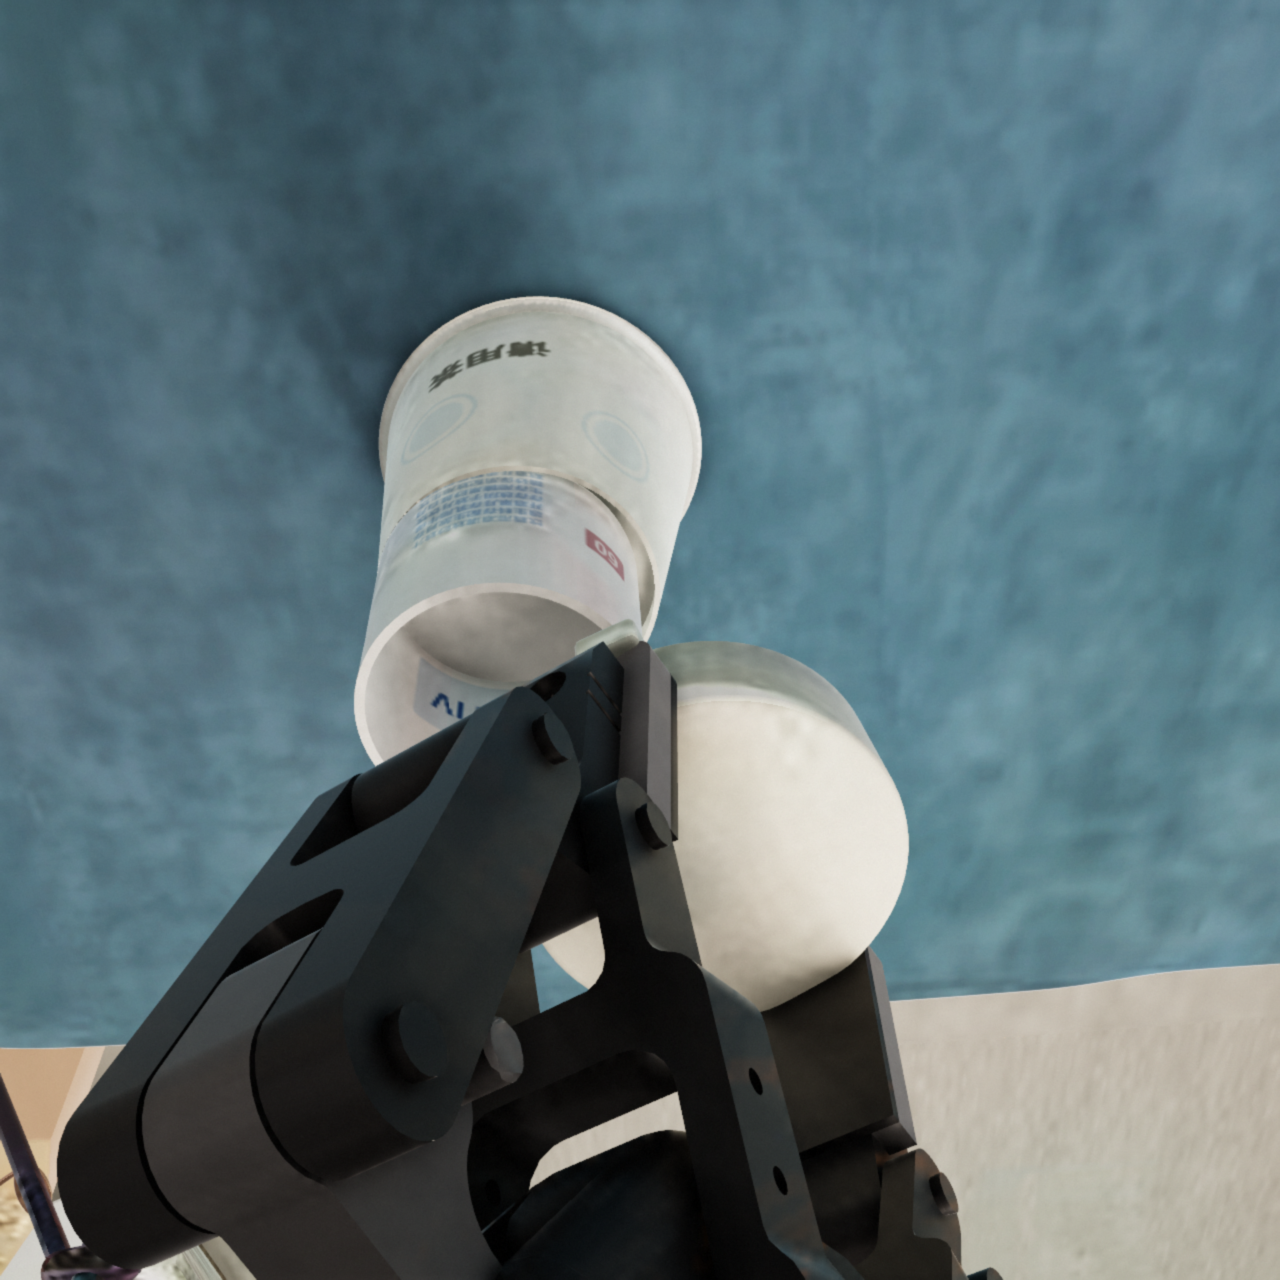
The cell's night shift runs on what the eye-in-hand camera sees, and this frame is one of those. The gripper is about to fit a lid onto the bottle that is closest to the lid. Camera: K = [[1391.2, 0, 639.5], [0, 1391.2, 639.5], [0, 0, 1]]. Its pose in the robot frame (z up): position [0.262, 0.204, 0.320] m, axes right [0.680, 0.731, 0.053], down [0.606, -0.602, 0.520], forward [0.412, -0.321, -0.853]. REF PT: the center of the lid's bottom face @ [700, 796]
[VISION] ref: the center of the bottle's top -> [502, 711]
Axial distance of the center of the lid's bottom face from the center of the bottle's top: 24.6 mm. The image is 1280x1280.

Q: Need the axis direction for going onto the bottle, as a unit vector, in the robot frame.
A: [0.00, 0.00, -1.00]
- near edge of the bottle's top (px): [491, 581]
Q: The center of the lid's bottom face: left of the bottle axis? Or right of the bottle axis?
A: right
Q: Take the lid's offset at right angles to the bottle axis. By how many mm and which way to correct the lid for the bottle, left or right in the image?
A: 31 mm left
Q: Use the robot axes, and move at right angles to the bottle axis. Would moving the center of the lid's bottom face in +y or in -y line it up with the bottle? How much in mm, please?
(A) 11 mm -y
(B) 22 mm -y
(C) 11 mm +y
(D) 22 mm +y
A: B
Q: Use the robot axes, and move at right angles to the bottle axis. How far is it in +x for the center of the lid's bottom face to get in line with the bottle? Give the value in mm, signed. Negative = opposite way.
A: -21
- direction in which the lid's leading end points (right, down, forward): [-0.09, -0.44, 0.89]
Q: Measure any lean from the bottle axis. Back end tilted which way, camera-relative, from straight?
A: Toward the camera.
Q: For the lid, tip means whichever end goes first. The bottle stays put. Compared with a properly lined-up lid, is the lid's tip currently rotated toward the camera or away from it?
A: The tip is rotated 5° away from the camera.
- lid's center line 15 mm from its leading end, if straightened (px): [709, 862]
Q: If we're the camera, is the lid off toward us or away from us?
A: away from us
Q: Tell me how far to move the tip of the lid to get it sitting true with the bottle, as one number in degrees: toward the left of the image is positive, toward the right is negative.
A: -2°
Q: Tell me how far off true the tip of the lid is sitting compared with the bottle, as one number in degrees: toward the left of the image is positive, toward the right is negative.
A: 2°
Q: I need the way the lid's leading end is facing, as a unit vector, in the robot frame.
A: [0.04, -0.08, -1.00]
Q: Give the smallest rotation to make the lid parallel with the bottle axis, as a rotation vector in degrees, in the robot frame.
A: [5, 2, 0]
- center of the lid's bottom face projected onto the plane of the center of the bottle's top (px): [686, 705]
